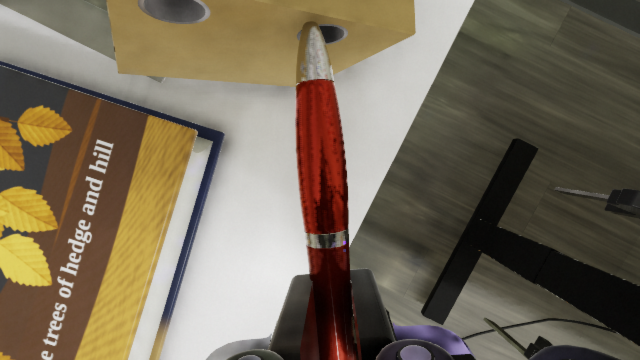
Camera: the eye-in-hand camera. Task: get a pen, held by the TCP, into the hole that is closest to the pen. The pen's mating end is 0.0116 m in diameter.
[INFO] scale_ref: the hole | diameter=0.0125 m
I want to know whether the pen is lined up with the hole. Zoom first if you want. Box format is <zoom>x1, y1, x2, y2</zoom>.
<zoom>220, 0, 450, 230</zoom>
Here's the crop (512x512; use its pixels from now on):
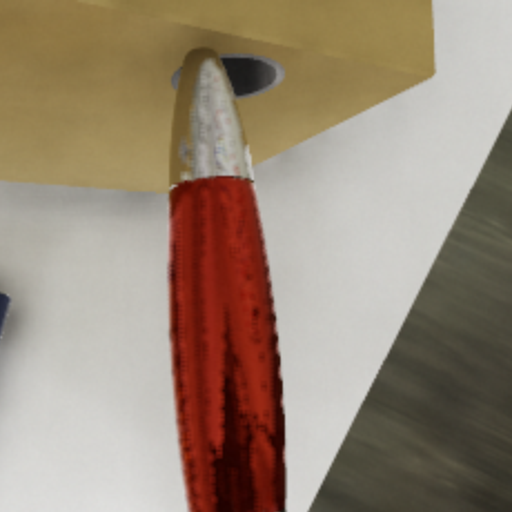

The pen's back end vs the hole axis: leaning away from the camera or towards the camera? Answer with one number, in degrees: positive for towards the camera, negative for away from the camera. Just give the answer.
-1

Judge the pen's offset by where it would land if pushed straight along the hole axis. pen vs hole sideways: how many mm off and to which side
3 mm, left

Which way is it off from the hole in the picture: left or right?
Left

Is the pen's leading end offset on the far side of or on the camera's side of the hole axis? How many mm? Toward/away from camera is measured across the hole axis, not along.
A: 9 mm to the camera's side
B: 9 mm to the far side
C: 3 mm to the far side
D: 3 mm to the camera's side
A

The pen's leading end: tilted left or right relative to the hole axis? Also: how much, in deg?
Left, 1°

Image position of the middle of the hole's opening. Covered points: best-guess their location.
(227, 78)

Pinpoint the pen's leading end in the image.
(201, 53)

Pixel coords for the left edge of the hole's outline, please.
(179, 82)

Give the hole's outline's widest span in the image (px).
98 px

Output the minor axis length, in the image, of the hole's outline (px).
39 px

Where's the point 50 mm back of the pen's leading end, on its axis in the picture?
(234, 483)

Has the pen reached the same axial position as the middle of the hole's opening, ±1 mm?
Yes

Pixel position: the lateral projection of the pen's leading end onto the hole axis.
(228, 83)

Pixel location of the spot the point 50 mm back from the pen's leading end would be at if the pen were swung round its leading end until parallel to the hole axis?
(228, 485)
